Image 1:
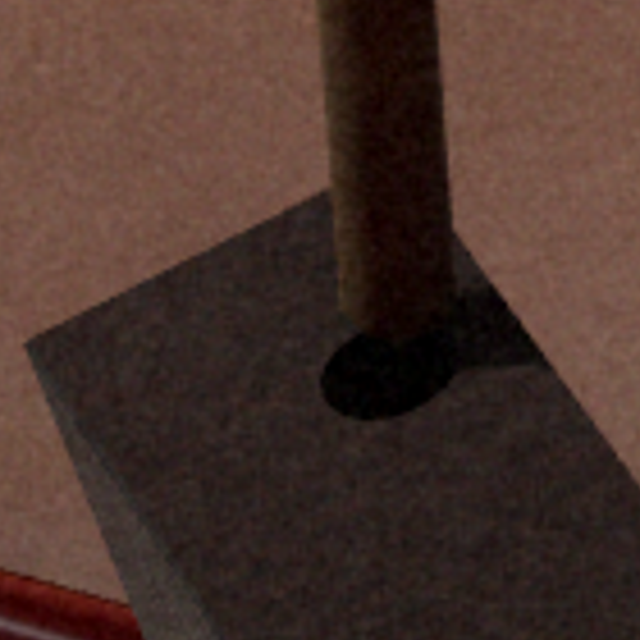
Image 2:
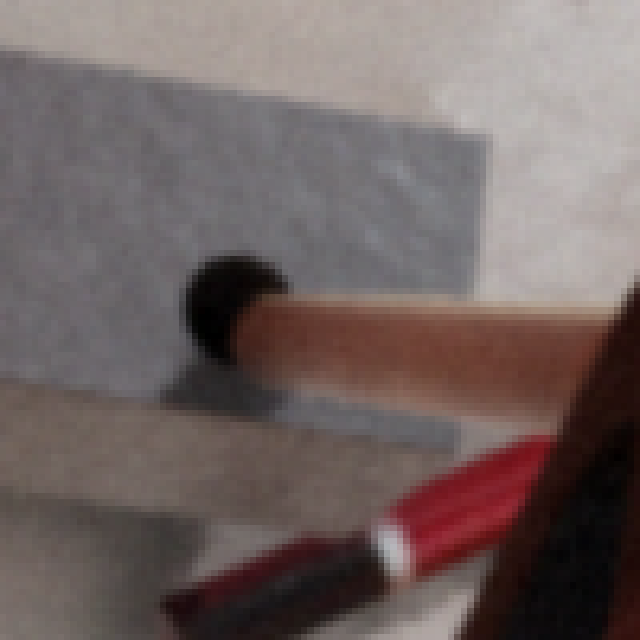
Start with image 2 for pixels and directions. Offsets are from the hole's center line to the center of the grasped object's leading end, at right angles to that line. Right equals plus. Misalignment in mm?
2.6 mm
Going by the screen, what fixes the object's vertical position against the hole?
Bring it higher
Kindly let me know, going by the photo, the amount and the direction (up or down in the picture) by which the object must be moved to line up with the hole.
Up, 2.6 mm
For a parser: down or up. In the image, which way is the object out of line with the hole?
down
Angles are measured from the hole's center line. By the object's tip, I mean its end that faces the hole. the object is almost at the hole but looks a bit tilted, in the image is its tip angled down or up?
its tip is angled up.
